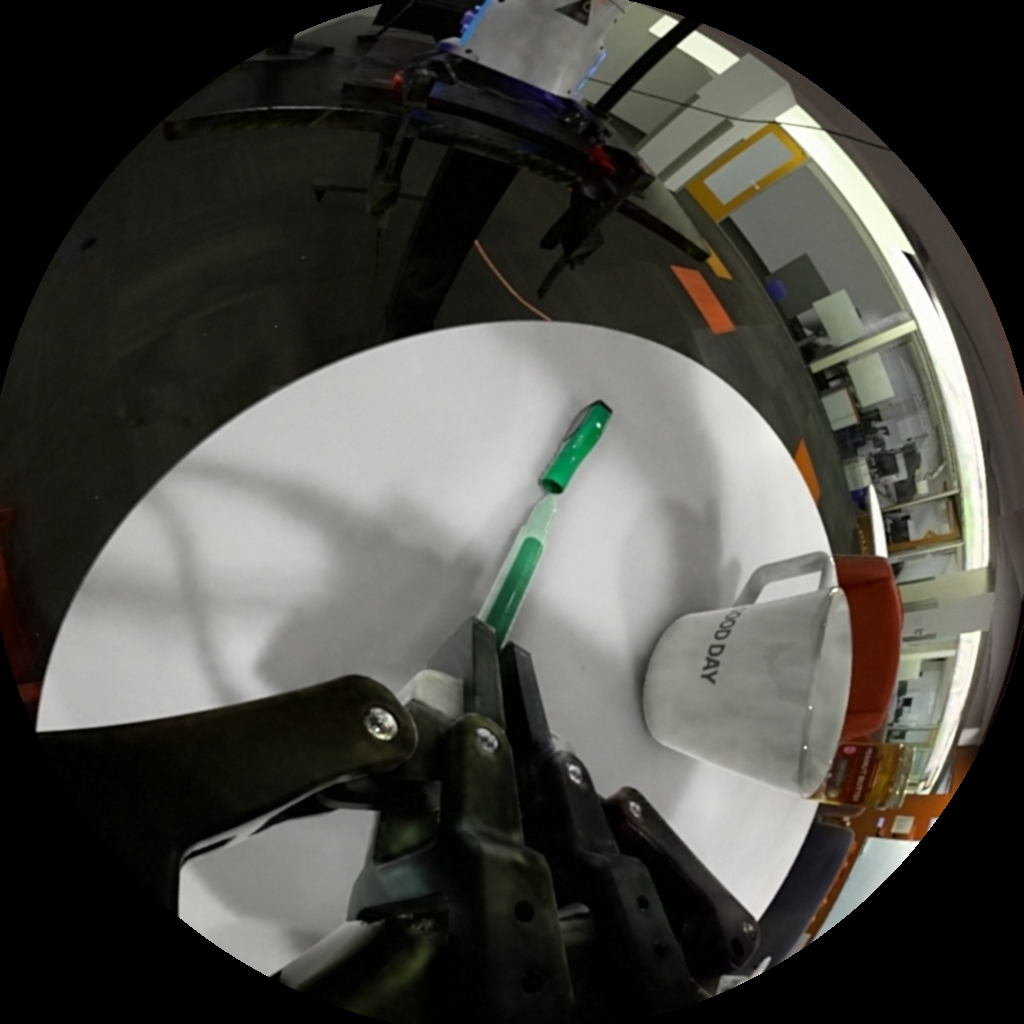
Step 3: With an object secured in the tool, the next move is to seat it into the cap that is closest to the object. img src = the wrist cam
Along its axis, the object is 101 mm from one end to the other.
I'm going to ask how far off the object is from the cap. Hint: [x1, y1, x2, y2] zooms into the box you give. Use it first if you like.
[500, 440, 600, 540]
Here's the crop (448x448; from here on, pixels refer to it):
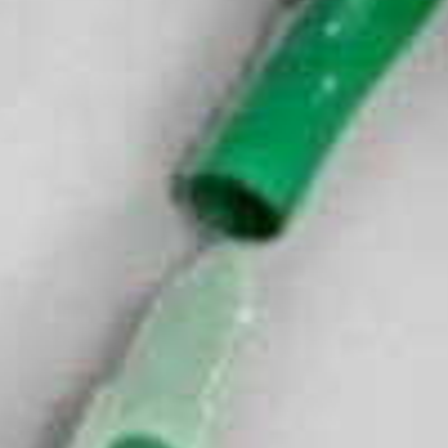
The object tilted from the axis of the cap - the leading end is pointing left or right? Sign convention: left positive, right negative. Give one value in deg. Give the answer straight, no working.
5
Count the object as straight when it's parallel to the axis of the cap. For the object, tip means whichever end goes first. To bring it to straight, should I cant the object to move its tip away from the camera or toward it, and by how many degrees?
Tip toward the camera, 14°
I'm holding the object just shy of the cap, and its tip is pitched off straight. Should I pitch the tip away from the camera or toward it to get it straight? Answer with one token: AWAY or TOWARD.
TOWARD
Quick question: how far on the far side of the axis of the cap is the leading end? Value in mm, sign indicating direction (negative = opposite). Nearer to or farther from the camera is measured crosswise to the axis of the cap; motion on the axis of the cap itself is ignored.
-2
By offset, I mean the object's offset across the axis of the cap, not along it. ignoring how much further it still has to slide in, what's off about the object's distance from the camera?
it's too close
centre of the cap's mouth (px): [233, 208]
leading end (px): [249, 213]
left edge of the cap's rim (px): [190, 182]
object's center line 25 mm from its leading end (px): [156, 422]
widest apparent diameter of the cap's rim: 100 px
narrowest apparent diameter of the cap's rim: 50 px
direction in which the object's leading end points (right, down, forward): [0.37, -0.70, 0.61]
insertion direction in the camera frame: [0.49, -0.78, 0.40]
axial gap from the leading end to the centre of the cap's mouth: 1 mm
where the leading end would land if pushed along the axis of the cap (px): [253, 205]
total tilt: 15°
